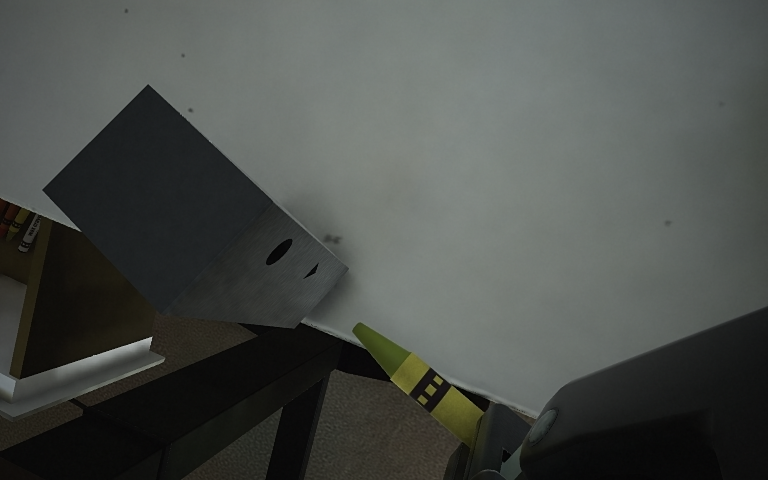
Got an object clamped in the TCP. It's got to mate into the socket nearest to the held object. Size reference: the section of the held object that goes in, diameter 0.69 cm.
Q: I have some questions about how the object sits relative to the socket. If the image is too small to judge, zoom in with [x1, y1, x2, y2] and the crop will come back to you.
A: [200, 180, 490, 470]
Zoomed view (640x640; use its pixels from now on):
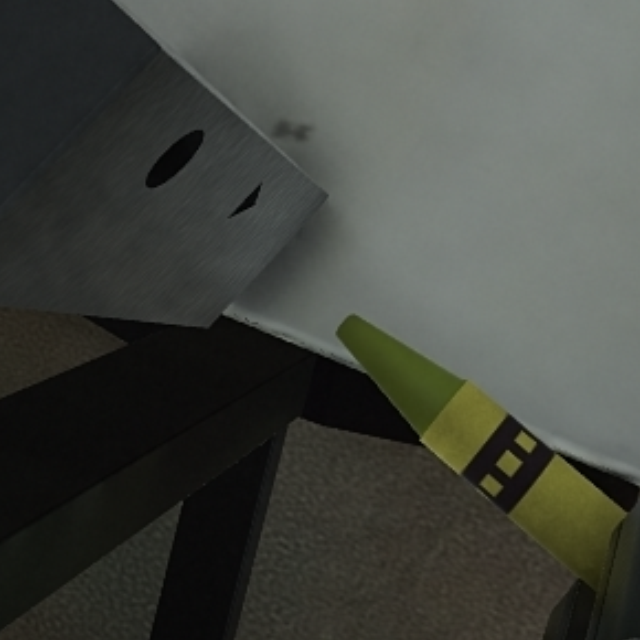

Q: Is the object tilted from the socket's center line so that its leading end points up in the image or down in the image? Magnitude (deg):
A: 3° down

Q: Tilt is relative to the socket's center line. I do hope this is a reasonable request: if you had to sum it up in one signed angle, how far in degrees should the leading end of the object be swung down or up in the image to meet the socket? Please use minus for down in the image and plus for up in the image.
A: +3°

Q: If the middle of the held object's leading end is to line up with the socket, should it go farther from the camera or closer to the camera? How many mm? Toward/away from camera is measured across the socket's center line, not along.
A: 9 mm closer

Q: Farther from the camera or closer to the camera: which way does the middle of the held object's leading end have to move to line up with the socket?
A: Closer

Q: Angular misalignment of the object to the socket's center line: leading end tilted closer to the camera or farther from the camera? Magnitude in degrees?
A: 1° farther

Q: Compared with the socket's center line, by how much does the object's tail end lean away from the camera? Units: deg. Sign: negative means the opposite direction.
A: -1

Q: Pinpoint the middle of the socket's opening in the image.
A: (175, 159)

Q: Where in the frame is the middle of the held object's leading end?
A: (343, 323)

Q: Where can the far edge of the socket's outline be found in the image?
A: (183, 167)

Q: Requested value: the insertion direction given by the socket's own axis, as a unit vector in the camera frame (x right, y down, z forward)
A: [-0.73, -0.66, 0.19]

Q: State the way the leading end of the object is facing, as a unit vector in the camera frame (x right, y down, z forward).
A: [-0.76, -0.61, 0.20]

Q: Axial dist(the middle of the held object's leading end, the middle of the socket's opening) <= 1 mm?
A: No

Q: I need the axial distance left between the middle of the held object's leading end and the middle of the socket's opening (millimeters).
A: 22

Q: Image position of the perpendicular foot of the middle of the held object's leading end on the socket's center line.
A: (336, 313)

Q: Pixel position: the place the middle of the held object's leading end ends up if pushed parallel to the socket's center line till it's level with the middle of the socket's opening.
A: (193, 179)
